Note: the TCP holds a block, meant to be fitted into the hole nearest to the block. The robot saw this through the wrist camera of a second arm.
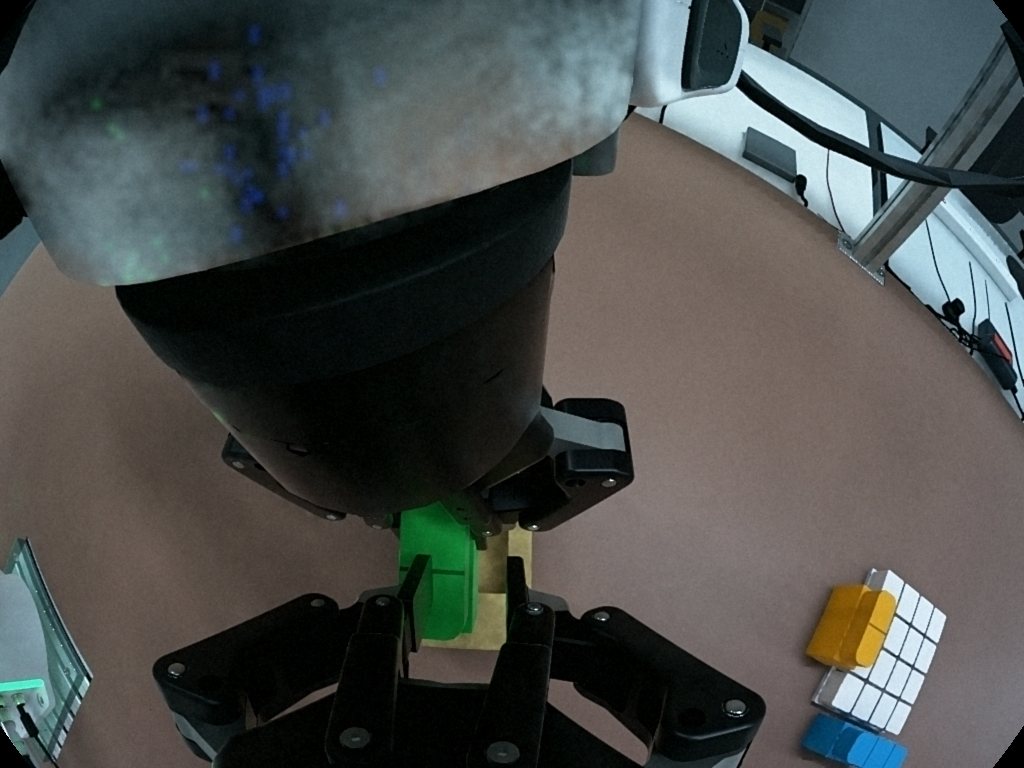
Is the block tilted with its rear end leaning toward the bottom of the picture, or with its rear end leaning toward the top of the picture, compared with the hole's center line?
down
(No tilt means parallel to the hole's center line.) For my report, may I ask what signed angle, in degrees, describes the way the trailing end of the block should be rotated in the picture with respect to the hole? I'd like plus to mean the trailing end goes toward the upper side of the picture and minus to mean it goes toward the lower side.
+5.4°
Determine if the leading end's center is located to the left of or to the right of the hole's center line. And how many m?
0.0158 m left
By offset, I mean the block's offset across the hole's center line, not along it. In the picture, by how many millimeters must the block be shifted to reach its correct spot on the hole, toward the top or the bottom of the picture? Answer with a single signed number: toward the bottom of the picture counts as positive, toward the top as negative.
-10.7 mm
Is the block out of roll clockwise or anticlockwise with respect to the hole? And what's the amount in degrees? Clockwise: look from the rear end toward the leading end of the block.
0.4 degrees clockwise
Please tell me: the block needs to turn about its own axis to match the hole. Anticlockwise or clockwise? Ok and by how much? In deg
0.4 degrees anticlockwise
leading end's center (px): (448, 557)
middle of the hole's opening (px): (481, 540)
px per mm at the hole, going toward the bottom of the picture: 1.6
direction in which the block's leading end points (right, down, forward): [-0.02, 0.30, 0.95]
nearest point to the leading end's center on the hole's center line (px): (478, 539)
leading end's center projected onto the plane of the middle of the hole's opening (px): (454, 557)
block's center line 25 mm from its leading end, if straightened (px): (442, 558)
